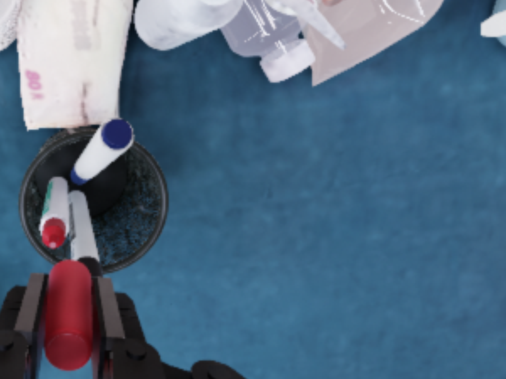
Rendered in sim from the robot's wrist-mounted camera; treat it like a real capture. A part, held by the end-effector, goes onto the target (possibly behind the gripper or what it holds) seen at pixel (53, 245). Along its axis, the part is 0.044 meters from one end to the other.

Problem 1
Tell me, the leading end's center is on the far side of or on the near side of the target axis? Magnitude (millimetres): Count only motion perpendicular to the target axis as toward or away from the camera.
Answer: Far side, 3.2 mm
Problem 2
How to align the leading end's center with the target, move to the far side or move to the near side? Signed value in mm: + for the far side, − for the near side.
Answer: -3.2
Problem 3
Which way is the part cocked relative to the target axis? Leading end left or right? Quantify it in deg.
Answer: Right, 4 deg
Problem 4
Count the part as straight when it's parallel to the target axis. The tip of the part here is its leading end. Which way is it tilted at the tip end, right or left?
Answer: right
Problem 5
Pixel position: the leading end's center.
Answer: [70, 279]
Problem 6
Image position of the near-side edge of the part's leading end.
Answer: [69, 259]
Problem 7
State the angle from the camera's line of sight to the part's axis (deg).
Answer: 28 deg
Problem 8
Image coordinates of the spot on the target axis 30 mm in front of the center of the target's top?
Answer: [53, 274]
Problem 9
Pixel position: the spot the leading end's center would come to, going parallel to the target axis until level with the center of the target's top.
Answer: [67, 250]
